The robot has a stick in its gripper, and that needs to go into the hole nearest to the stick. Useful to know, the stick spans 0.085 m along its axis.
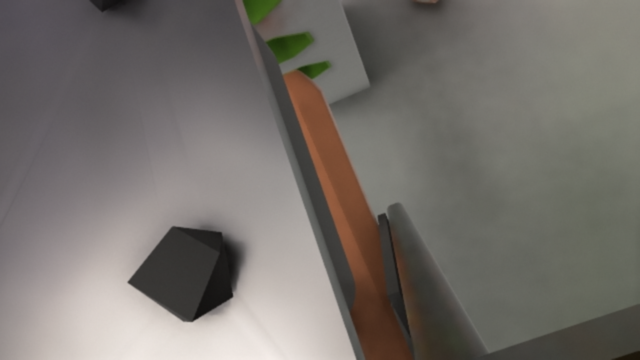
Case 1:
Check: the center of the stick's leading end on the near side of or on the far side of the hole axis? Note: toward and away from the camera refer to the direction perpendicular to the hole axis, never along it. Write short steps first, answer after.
Leading end at x=274, y=78, hole at x=267, y=56
Gap along the axis ≈ 6.1 mm
Pushed straight in, it lands at x=263, y=52
Its miss has a component of 4.3 px to the near side
Scale that way ≈ 1.22 px/mm
Offset = 4.3 / 1.22 = 3.5 mm
Answer: Near side
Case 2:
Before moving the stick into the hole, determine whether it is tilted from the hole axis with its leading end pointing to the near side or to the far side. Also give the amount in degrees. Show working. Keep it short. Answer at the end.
If it were straight, the stick would be seen about 77° from end-on
It's seen about 92° from end-on
Its back end leans 92 - 77 = 15° to the far side, so its leading end points to the near side
Answer: 15° to the near side
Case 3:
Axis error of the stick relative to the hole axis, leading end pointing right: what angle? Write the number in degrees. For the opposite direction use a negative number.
-2
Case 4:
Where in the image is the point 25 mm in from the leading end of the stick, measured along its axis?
x=318, y=181
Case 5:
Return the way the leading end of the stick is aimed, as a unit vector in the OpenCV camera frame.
[-0.39, -0.89, -0.23]
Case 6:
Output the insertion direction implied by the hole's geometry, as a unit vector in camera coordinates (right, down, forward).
[-0.37, -0.93, 0.02]
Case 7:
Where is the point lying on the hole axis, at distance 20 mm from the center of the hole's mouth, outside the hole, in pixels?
x=300, y=138
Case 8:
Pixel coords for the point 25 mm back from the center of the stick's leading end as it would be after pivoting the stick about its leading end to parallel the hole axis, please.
x=316, y=185
